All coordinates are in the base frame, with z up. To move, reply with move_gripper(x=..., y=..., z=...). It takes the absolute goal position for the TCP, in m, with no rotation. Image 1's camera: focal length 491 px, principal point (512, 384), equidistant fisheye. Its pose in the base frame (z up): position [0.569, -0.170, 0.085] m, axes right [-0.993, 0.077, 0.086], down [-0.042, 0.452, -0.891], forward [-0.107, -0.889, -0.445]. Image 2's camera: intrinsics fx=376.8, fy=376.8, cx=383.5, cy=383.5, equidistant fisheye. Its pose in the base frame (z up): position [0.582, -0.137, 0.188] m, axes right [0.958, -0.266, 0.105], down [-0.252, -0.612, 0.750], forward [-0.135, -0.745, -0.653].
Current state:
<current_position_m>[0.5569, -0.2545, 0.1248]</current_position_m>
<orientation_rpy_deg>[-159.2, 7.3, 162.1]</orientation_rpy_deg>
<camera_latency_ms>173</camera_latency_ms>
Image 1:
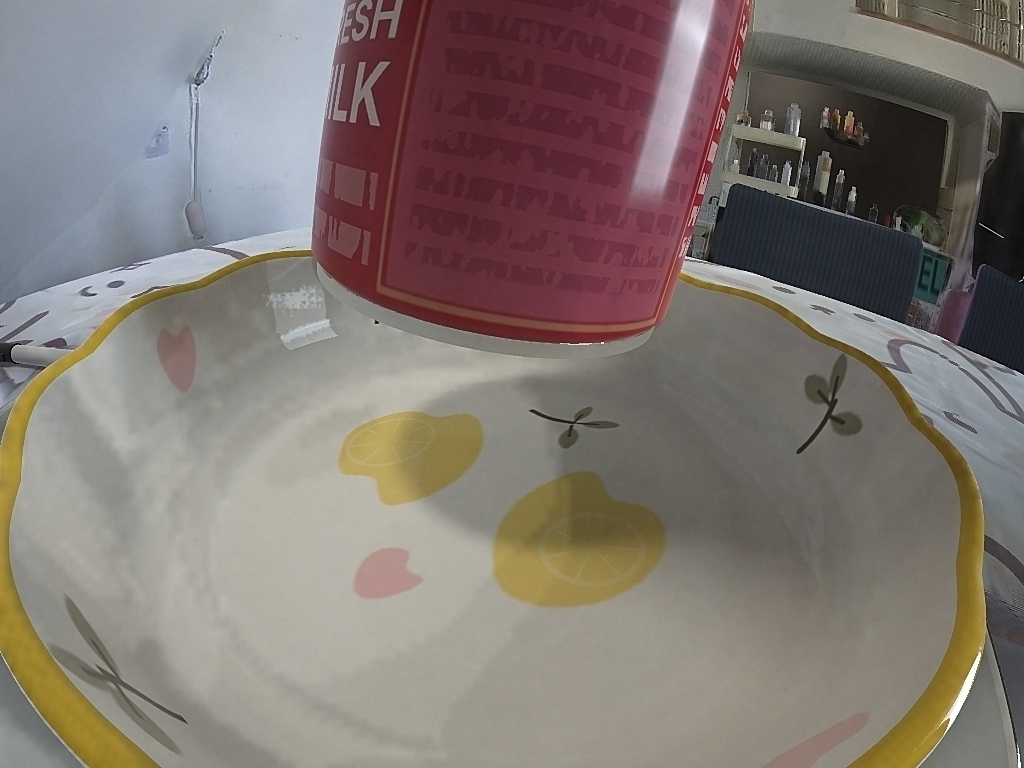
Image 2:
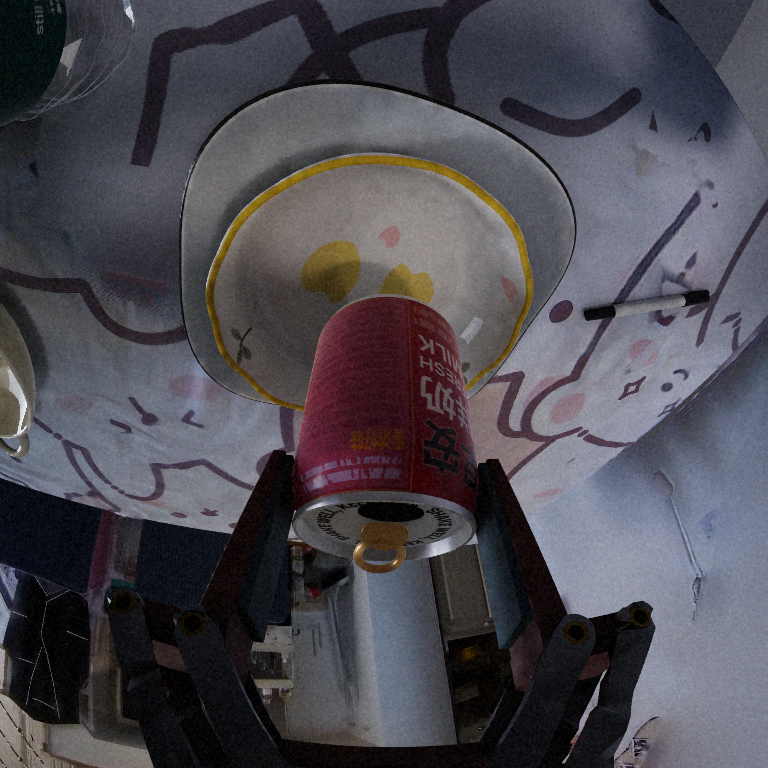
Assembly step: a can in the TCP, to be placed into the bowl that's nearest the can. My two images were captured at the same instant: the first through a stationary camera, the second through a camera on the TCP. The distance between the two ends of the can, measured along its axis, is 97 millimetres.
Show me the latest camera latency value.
173 ms

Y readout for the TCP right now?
-0.2545
